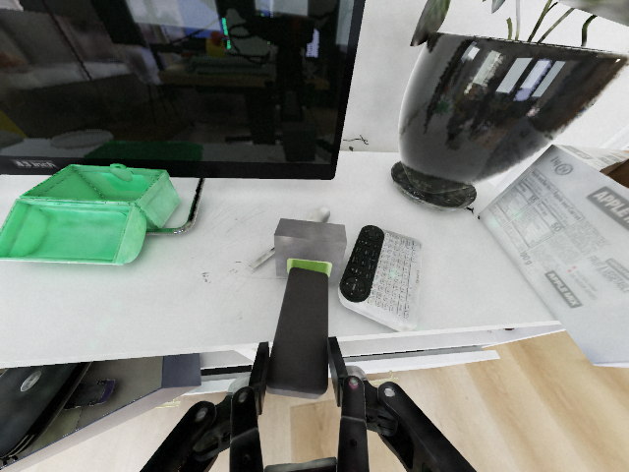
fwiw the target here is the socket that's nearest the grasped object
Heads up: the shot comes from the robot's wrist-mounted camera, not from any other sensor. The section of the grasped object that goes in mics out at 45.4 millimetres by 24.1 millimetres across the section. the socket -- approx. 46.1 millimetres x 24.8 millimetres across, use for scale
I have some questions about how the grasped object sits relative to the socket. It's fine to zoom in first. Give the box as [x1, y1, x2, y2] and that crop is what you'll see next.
[150, 232, 390, 472]
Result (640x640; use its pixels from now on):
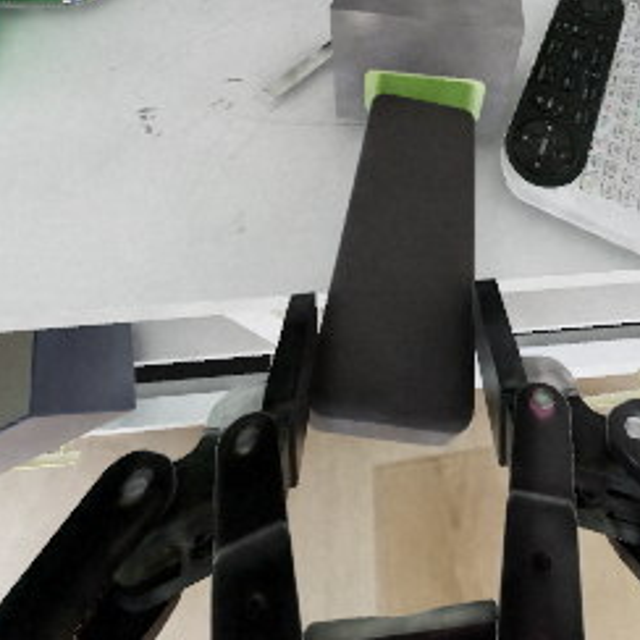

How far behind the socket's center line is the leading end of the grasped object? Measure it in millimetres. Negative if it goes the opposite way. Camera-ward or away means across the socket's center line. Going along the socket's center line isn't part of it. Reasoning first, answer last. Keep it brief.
Leading end at [421, 114], socket at [423, 97]
Gap along the axis ≈ 5.9 mm
Pushed straight in, it lands at [422, 104]
Its miss has a component of 6.9 px away from the viewer
Scale that way ≈ 1.51 px/mm
Offset = 6.9 / 1.51 = 4.6 mm
Answer: 4.6

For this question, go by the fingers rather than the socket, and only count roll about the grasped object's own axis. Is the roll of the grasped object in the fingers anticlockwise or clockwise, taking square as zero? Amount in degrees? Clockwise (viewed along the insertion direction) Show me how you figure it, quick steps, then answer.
Across its leading end, its midline runs from [375, 105] to [465, 123]
Square in the fingers, that would run from [375, 110] to [467, 117]
So it's rolled about 11° clockwise
Answer: clockwise, 11 deg

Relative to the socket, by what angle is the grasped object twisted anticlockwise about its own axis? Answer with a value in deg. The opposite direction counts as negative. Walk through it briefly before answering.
Across its leading end, its midline runs from [375, 105] to [465, 123]
Matched to the socket, that would run from [375, 109] to [467, 119]
So it's rolled about 8° clockwise
Answer: -8

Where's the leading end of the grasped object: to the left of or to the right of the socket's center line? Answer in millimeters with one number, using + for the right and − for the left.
-0.3

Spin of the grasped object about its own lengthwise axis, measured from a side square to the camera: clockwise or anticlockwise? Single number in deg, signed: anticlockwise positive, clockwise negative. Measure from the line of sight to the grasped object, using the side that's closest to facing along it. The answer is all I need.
-8
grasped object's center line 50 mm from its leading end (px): [408, 221]
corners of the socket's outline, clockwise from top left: [372, 72], [478, 83], [471, 120], [372, 110]
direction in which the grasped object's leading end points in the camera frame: [0.06, -0.61, 0.79]
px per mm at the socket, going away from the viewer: 1.5
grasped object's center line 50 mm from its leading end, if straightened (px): [409, 221]
